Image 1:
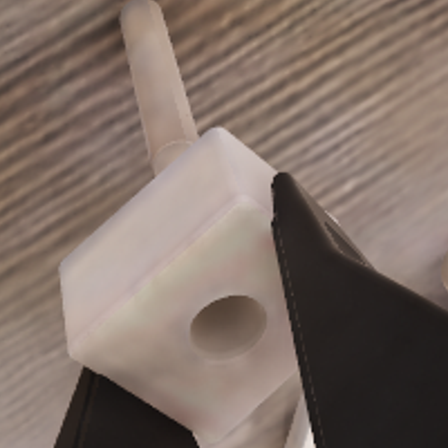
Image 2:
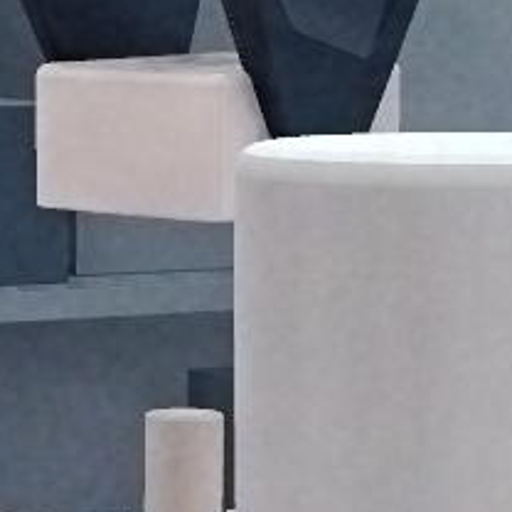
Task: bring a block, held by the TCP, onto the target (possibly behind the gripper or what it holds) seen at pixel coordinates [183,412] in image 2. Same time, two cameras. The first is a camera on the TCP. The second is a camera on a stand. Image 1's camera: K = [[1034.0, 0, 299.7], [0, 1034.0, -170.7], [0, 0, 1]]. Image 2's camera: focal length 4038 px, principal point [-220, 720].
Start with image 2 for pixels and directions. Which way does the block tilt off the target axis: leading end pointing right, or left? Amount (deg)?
Right, 0.7 deg
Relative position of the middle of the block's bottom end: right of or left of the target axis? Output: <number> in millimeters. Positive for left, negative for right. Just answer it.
-3.4
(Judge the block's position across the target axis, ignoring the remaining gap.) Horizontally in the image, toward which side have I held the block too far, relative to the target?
The right.
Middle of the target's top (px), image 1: [178, 164]
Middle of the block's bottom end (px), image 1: [203, 244]
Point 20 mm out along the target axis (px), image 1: [199, 248]
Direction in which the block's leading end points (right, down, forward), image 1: [-0.29, -0.33, 0.90]
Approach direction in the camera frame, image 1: [-0.26, -0.32, 0.91]
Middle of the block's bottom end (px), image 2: [218, 205]
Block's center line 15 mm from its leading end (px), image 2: [218, 69]
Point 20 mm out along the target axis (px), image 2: [186, 233]
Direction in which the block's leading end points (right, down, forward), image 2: [0.02, 0.98, 0.22]
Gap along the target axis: 23.1 mm
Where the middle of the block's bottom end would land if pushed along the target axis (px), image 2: [214, 412]
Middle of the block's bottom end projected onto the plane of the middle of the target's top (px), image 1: [177, 146]
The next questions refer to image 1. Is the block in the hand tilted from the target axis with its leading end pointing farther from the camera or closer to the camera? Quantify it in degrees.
Closer, 0.9 deg
